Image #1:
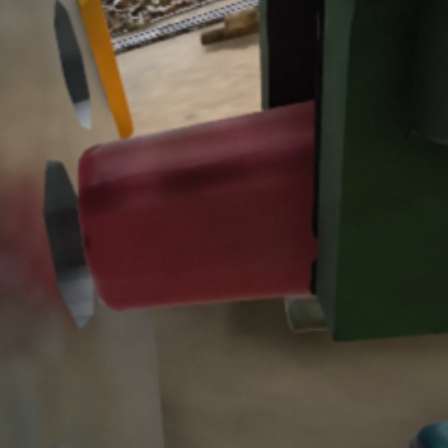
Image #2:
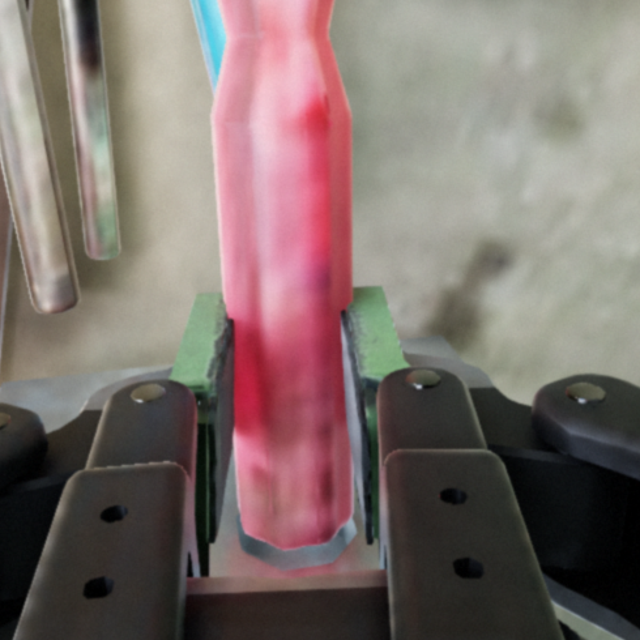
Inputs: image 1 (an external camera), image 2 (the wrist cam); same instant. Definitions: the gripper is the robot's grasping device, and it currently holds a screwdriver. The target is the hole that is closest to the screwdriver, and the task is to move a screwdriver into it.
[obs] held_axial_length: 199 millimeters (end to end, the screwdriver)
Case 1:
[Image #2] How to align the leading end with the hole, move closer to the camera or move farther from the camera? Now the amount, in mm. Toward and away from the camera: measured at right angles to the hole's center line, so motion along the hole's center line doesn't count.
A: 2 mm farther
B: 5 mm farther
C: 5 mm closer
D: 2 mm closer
A
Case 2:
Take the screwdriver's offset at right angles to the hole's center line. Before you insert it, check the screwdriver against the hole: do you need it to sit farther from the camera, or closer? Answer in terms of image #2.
Farther
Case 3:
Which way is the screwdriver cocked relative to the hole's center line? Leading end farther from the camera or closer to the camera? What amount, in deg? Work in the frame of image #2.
Closer, 3.7°
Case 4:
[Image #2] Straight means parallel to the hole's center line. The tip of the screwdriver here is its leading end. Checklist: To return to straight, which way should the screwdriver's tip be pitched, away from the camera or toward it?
The tip should be pitched 3.7° away from the camera.
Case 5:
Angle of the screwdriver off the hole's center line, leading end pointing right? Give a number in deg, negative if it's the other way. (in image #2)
1.4
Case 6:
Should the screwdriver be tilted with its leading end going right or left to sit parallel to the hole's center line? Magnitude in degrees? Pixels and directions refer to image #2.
Left, 1.4°
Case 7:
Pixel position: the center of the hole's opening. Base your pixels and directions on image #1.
[70, 242]
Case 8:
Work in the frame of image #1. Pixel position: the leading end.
[89, 230]
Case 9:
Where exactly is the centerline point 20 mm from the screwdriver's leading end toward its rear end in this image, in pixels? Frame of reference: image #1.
[249, 205]
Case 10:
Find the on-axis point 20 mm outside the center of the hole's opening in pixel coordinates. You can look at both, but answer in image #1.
[223, 214]
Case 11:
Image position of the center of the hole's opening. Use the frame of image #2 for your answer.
[295, 524]
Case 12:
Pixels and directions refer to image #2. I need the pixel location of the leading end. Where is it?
[295, 517]
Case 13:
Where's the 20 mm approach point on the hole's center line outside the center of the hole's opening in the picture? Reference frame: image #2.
[293, 444]
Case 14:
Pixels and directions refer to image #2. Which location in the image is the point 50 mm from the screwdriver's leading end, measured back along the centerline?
[284, 286]
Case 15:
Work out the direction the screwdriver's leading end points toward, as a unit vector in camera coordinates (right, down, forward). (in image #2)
[0.04, 0.94, 0.33]
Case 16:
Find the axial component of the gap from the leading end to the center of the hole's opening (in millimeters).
3 mm
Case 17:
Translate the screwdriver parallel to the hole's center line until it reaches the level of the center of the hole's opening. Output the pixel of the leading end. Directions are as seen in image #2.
[296, 529]
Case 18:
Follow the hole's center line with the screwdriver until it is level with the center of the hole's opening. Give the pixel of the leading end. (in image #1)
[67, 234]
